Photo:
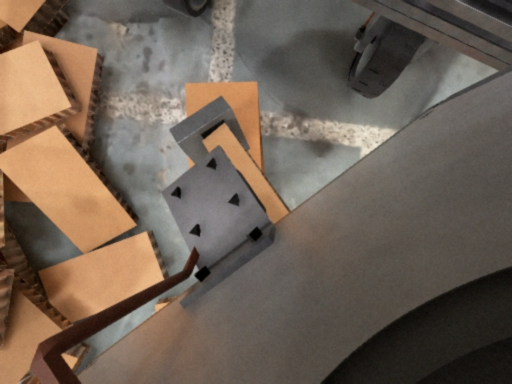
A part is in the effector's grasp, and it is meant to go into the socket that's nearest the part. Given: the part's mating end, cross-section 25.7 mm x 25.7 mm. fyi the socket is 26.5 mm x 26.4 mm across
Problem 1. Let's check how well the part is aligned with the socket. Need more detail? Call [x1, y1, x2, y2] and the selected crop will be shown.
[170, 90, 310, 230]
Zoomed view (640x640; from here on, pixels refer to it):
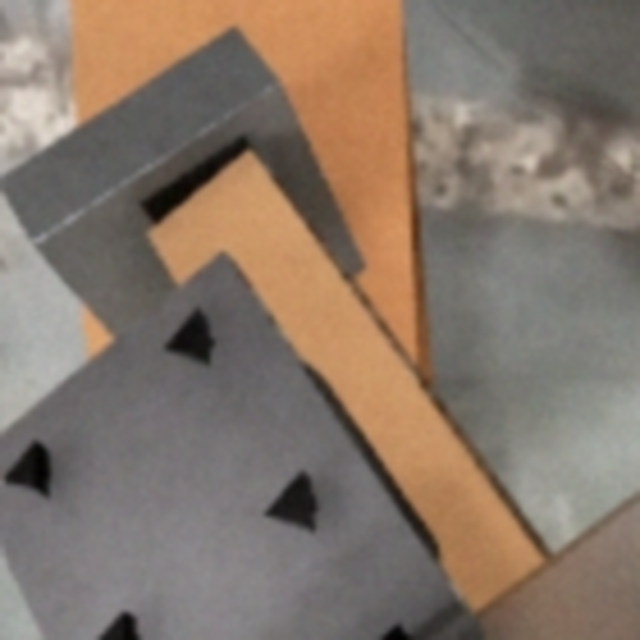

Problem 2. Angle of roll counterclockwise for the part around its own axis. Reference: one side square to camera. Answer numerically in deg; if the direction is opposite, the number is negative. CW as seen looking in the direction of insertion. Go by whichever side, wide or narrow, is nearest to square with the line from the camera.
+8

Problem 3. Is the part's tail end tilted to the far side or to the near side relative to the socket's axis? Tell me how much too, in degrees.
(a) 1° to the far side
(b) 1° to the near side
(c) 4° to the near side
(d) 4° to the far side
c

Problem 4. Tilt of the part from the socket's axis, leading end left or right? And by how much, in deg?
2° right

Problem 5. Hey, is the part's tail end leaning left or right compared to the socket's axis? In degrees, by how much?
2° left

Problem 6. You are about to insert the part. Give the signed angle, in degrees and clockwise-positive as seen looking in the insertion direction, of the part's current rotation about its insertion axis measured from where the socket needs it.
-9°

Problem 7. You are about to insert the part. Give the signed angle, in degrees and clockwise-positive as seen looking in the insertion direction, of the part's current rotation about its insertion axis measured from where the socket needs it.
-9°

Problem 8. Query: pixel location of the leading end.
[233, 227]

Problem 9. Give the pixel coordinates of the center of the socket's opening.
[220, 209]

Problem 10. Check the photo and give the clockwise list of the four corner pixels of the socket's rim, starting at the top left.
[137, 204], [252, 129], [296, 213], [192, 282]

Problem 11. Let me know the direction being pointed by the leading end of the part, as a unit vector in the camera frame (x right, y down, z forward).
[-0.46, -0.70, 0.55]

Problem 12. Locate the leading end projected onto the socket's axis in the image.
[233, 226]

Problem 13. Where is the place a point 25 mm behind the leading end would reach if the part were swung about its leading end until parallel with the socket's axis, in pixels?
[290, 307]

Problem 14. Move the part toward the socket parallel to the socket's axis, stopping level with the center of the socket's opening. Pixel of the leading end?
[221, 210]

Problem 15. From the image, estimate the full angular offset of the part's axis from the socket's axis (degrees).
4
